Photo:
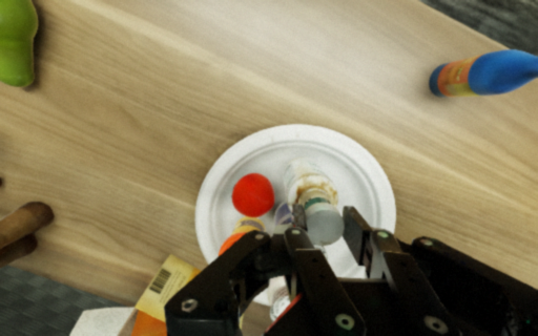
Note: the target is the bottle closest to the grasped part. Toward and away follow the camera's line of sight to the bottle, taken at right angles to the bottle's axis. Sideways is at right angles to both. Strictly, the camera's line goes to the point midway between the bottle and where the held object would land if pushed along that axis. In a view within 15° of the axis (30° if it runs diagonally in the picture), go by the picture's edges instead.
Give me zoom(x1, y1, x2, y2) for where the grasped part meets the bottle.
zoom(260, 160, 370, 270)
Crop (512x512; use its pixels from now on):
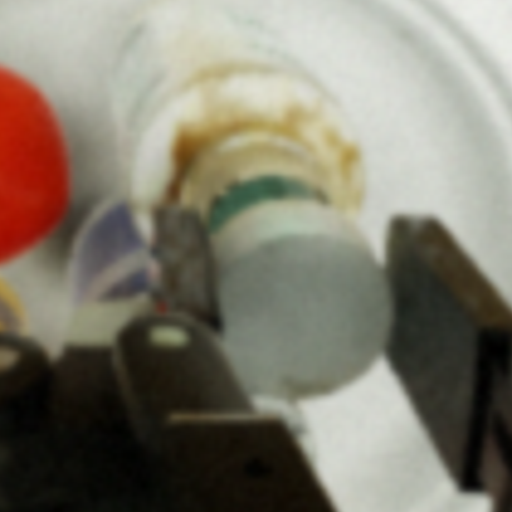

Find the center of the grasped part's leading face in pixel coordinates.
(286, 281)

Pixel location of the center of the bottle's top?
(268, 232)

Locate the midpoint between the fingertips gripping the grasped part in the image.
(286, 269)

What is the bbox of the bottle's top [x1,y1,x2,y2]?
[201, 169, 336, 293]

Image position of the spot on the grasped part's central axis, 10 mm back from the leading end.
(299, 313)

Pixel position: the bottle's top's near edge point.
(243, 173)

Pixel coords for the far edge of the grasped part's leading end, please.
(318, 356)

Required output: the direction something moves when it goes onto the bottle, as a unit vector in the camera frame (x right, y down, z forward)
[0.01, -0.25, 0.97]

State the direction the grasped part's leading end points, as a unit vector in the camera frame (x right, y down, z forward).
[0.02, -0.24, 0.97]

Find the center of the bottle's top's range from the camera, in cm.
18.2 cm

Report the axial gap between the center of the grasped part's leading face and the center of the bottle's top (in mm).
10 mm

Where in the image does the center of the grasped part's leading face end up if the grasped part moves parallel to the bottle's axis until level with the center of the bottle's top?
(274, 253)

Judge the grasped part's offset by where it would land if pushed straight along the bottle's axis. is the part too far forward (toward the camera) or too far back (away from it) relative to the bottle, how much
too far back, 4 mm

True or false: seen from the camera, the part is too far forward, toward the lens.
False

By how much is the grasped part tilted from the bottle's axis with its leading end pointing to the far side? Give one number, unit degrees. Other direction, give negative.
0.6
